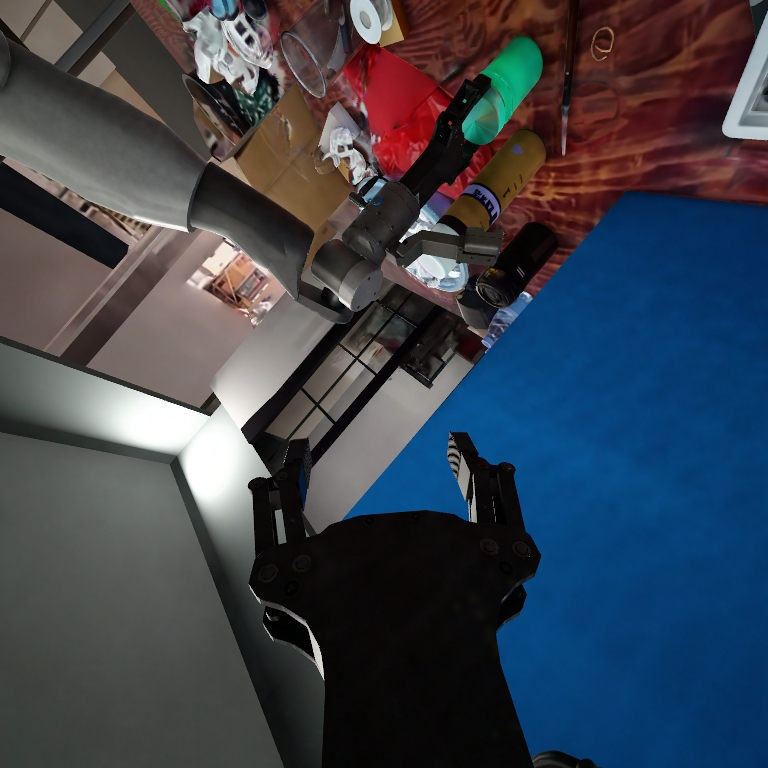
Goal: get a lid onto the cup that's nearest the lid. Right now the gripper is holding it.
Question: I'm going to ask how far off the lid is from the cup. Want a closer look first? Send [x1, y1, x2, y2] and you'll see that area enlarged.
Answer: [440, 50, 550, 160]
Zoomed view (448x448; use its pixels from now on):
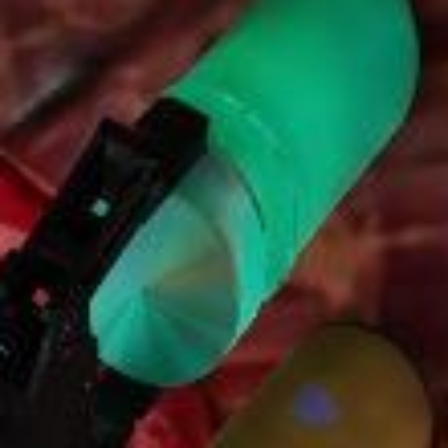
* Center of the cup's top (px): (190, 227)
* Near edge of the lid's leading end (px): (233, 173)
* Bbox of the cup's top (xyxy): [113, 118, 272, 325]
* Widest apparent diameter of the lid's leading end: 231 px
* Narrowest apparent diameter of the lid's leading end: 176 px
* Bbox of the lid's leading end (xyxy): [78, 131, 267, 352]
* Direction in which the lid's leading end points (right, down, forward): [0.57, -0.82, 0.04]
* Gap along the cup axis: 9 mm
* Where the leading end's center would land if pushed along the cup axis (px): (188, 226)
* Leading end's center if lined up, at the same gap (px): (171, 250)

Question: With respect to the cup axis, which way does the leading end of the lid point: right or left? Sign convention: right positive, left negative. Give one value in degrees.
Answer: -5
